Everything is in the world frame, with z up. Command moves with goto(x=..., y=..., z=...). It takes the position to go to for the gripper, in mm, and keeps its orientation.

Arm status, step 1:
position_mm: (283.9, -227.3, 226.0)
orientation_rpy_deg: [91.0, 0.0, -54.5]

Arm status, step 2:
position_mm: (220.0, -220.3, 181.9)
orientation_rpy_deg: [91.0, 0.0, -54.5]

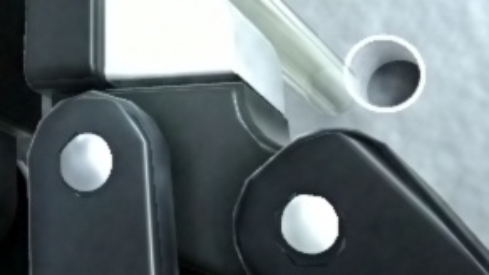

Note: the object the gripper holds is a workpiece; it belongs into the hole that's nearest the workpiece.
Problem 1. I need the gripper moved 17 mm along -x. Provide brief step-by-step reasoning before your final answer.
Now at (220.0, -220.3, 181.9)
Move by (-17.0, 0.0, 0.0)
x: 220.0 - 17.0 = 203.0
y: -220.3 + 0.0 = -220.3
z: 181.9 + 0.0 = 181.9
=> goto(x=203.0, y=-220.3, z=181.9)
